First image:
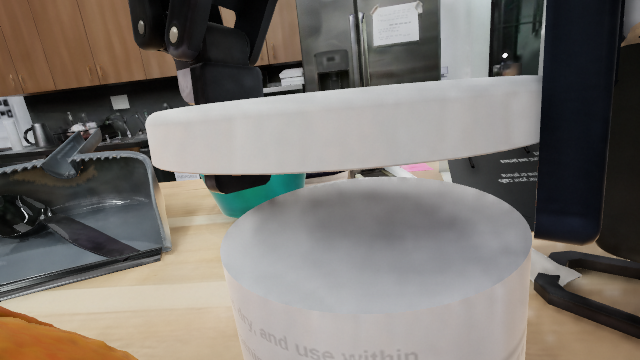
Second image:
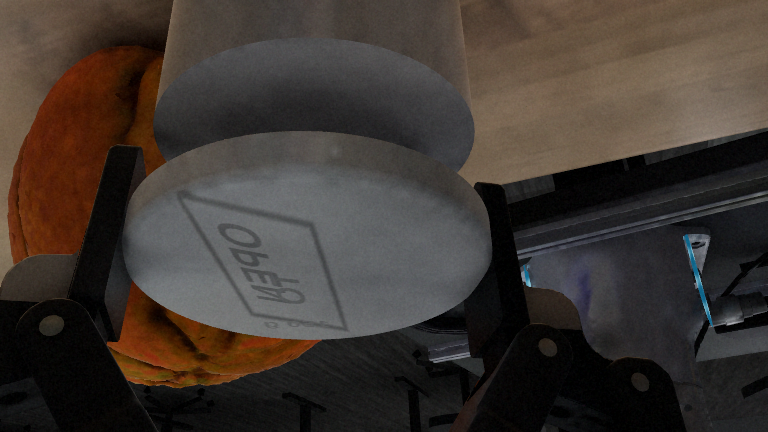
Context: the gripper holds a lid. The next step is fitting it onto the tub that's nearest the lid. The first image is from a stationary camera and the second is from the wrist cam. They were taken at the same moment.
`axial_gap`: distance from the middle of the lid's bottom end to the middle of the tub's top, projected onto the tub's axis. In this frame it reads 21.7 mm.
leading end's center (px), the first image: x=343, y=138
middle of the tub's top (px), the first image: x=363, y=216
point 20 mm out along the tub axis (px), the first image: x=356, y=141
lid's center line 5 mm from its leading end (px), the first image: x=341, y=116
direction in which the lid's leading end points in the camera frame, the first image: [0.09, 0.97, 0.22]
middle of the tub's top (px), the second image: x=317, y=148
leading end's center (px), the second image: x=312, y=241
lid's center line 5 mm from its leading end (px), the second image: x=312, y=261
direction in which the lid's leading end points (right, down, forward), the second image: [-0.04, -0.85, 0.52]
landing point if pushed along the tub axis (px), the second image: x=314, y=160
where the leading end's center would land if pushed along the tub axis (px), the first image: x=351, y=224

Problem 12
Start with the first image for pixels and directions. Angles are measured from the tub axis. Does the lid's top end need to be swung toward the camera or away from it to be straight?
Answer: The top end needs to be swung toward the camera.

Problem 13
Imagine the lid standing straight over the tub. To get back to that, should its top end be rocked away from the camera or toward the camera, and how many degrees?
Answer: Toward the camera, 3 degrees.

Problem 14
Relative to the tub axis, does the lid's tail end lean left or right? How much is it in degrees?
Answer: right, 1 degree

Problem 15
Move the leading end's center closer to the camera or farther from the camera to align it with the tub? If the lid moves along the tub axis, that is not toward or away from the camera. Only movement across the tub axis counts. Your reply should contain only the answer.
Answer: farther

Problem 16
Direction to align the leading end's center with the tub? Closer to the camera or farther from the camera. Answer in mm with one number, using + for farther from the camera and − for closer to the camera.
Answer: 4.4

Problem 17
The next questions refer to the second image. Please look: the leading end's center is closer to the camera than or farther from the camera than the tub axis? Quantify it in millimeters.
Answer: farther, 5.4 mm

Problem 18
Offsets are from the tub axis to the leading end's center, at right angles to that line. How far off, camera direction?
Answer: 5.4 mm too far from the camera.
